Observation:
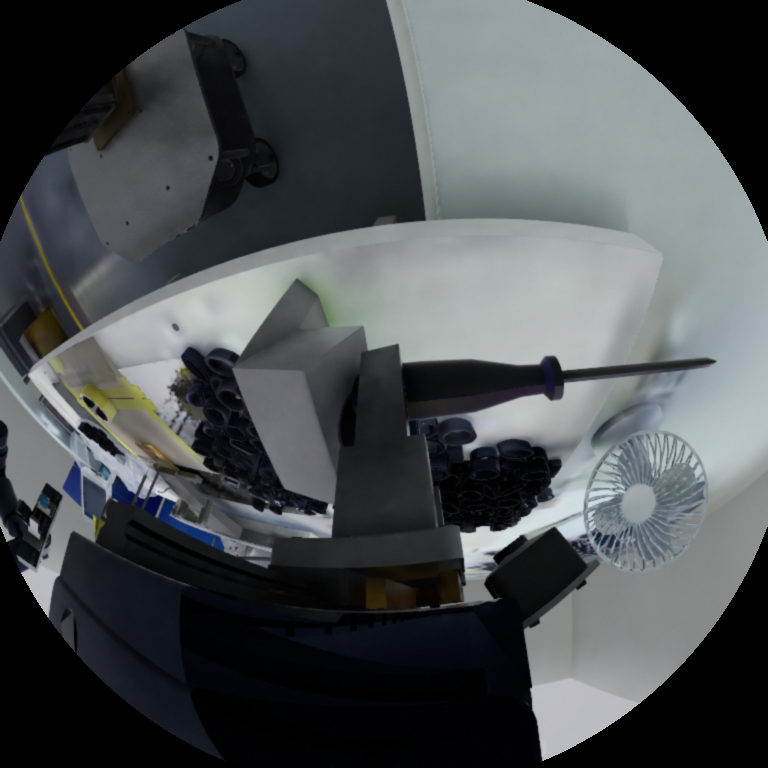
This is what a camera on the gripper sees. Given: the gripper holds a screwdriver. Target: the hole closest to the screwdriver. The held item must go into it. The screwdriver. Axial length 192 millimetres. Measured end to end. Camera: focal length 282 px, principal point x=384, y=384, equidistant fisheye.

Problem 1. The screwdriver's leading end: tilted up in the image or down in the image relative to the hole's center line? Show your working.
Leading end at x=360, y=395
50 mm back along its center line: x=468, y=386
If it were straight, that would be at x=467, y=403
The difference has a component of 17.2 px up in the image
At about 2.37 px/mm, that's 17.2 / 2.37 = 7.3 mm
Its back end leans asin(7.3 / 50) = 8° that way, so its leading end points down in the image
Answer: Down

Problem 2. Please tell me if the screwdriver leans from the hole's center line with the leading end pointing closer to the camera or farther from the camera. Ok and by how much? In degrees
Closer, 2°

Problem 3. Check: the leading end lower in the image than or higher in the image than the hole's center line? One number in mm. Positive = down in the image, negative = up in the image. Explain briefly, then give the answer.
Leading end at x=360, y=395, hole at x=356, y=421
Gap along the axis ≈ 1.3 mm
Pushed straight in, it lands at x=358, y=395
Its miss has a component of 25.9 px up in the image
Scale that way ≈ 2.09 px/mm
Offset = 25.9 / 2.09 = 12.4 mm
Answer: -12.4

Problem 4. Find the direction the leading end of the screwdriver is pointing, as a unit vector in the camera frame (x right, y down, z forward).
[-0.94, 0.09, 0.33]

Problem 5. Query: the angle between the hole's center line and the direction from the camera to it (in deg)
63°
